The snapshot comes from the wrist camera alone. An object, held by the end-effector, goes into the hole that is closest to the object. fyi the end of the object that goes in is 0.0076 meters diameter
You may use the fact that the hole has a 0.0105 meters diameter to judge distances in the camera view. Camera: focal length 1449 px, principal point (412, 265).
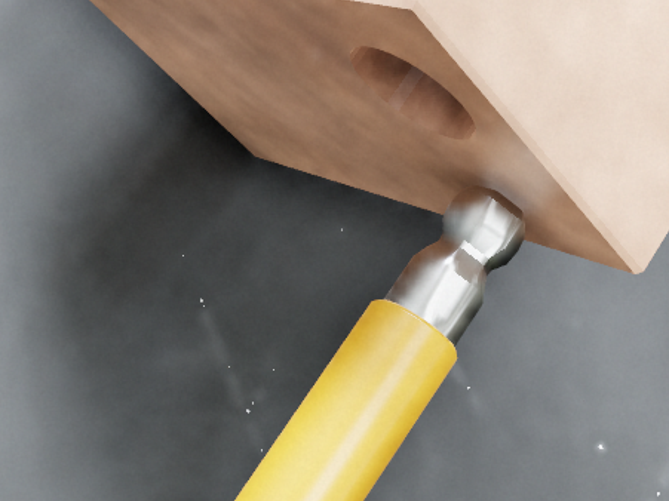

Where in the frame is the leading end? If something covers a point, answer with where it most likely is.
(500, 203)
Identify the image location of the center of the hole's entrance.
(412, 94)
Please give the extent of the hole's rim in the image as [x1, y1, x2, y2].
[349, 46, 475, 139]
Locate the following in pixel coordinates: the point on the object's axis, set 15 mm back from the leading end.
(390, 364)
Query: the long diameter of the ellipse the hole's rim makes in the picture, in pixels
150
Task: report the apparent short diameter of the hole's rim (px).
47
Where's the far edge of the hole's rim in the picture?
(402, 114)
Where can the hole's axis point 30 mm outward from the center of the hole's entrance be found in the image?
(167, 453)
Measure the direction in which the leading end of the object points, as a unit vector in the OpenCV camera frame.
[0.55, -0.80, 0.25]
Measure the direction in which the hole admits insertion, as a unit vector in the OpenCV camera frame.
[0.54, -0.81, 0.22]
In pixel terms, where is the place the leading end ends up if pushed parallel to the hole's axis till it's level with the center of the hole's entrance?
(504, 196)
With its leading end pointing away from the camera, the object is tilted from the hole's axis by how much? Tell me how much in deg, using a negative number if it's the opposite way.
2
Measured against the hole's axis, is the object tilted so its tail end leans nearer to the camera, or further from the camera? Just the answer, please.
nearer
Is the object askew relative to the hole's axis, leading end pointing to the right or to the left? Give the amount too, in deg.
1° right
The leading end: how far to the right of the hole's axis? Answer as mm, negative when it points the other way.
9.7
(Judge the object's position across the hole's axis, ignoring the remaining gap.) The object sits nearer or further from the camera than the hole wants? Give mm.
Further, 8.2 mm.
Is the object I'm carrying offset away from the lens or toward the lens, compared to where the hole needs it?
It's offset away from the lens.
